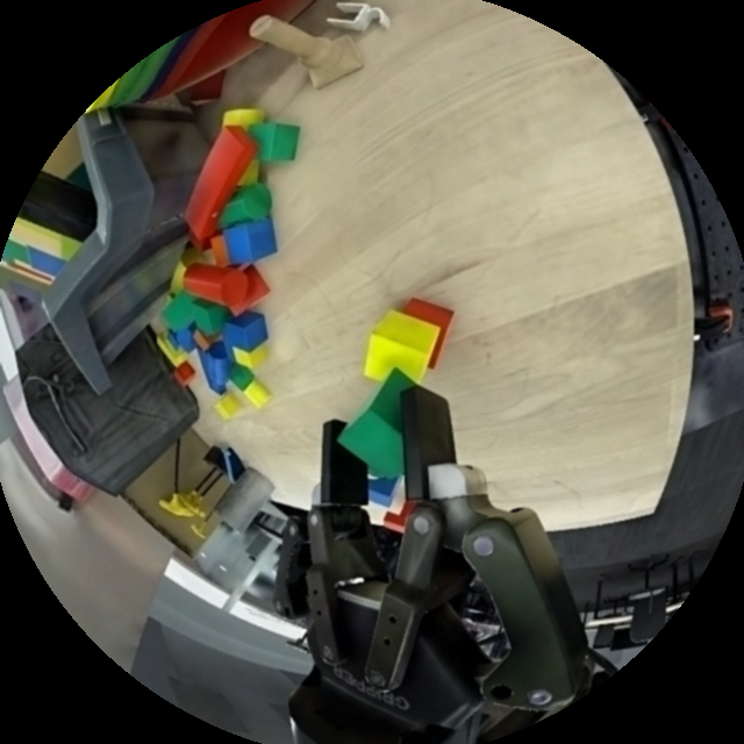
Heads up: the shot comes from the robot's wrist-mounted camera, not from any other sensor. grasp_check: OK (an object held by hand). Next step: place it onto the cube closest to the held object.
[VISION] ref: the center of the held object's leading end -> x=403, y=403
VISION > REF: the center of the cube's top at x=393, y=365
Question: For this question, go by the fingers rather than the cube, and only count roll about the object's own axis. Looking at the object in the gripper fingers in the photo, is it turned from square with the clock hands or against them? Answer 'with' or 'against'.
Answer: against

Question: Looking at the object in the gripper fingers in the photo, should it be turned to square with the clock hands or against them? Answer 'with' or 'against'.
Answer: with

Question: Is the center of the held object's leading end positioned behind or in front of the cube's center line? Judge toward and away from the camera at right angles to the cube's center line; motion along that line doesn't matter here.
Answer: Behind

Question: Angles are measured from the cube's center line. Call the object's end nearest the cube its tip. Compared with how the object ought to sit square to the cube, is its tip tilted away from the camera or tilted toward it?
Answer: Away from the camera

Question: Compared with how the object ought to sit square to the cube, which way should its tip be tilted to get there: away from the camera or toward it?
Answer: Toward it

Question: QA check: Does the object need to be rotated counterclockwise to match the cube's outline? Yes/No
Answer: Yes

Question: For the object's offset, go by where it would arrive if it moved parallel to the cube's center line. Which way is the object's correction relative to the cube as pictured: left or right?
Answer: Left

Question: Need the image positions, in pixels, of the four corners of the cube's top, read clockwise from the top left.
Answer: x=369, y=332, x=428, y=354, x=413, y=396, x=363, y=375

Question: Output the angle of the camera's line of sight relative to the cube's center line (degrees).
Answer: 41°

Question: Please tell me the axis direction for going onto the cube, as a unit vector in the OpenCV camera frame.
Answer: [0.41, -0.58, 0.71]

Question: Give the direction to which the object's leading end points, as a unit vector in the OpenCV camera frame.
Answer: [0.39, -0.53, 0.75]

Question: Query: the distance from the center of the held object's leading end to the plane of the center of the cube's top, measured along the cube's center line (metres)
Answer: 0.018 m

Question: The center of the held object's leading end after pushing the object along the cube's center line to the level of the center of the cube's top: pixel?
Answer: x=414, y=380

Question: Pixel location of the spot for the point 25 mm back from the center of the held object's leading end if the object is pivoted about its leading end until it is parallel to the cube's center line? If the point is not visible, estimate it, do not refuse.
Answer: x=382, y=444
